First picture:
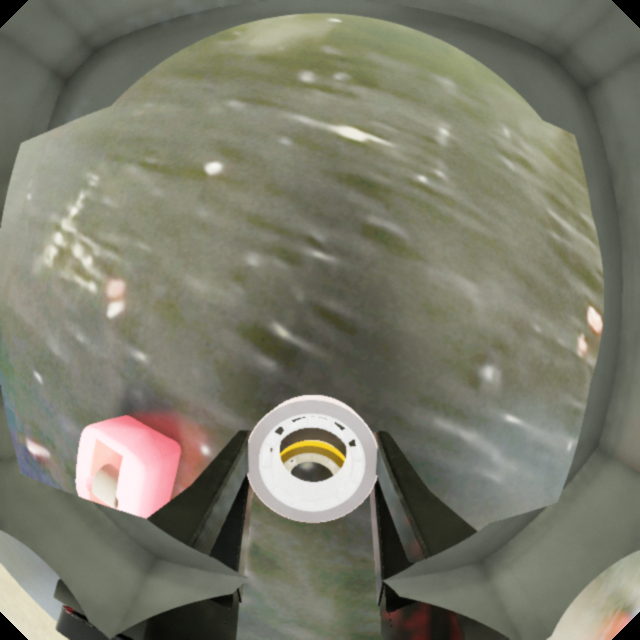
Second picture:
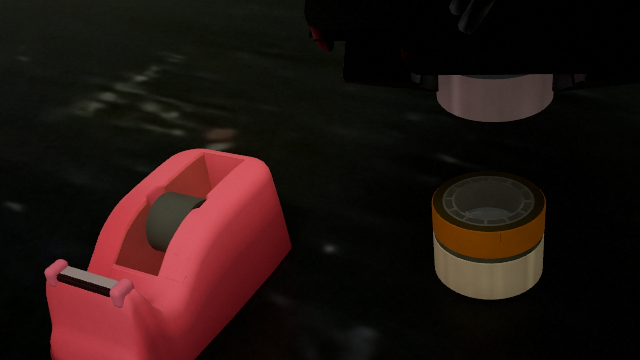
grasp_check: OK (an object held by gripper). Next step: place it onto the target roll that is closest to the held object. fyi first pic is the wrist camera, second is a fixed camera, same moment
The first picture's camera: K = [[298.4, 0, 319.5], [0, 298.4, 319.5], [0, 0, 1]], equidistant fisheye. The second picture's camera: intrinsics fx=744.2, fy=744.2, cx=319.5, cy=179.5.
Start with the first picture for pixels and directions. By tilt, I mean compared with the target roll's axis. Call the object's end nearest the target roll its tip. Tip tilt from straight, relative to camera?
2° toward the camera.
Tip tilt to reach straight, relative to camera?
2° away from the camera.
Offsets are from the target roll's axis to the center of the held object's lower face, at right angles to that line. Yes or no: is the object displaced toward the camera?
Yes
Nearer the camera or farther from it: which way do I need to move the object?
Farther from it.
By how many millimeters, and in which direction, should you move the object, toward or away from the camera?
26 mm away from the camera
